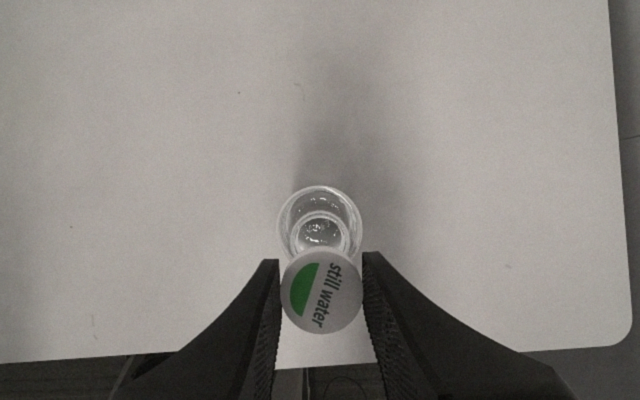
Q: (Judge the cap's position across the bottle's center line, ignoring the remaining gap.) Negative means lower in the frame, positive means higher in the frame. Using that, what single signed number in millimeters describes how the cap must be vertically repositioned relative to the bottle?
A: +15 mm
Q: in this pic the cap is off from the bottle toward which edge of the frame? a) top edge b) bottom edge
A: b
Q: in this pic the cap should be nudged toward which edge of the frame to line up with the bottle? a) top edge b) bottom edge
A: a
